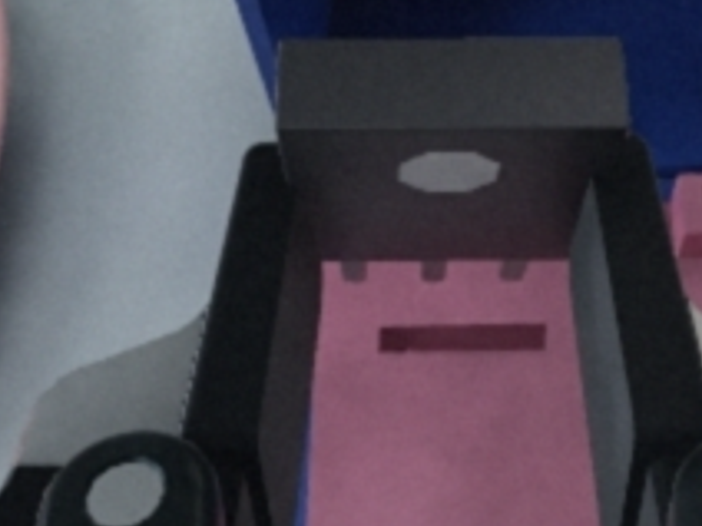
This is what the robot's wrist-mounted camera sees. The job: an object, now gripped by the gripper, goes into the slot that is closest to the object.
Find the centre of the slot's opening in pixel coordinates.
(461, 337)
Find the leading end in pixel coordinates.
(431, 278)
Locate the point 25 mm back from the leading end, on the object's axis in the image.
(439, 208)
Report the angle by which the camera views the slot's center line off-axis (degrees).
16°
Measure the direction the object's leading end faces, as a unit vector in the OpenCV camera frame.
[-0.02, 0.41, 0.91]
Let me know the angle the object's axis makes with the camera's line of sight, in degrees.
18°
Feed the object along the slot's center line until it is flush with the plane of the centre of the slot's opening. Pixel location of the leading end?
(443, 323)
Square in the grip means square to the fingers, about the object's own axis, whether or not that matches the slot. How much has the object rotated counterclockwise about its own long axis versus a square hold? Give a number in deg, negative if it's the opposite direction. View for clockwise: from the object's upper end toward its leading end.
1
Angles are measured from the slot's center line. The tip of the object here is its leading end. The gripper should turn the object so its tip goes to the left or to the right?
So the tip goes to the right.
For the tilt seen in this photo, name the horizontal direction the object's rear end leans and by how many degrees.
Right, 6°
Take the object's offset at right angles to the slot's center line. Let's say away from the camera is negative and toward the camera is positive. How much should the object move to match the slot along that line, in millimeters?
+2.8 mm
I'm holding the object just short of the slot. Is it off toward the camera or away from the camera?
It's off away from the camera.
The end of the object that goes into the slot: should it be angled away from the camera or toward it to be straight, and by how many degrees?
Toward the camera, 2°
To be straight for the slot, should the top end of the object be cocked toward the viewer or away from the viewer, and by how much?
Away from the viewer, 2°
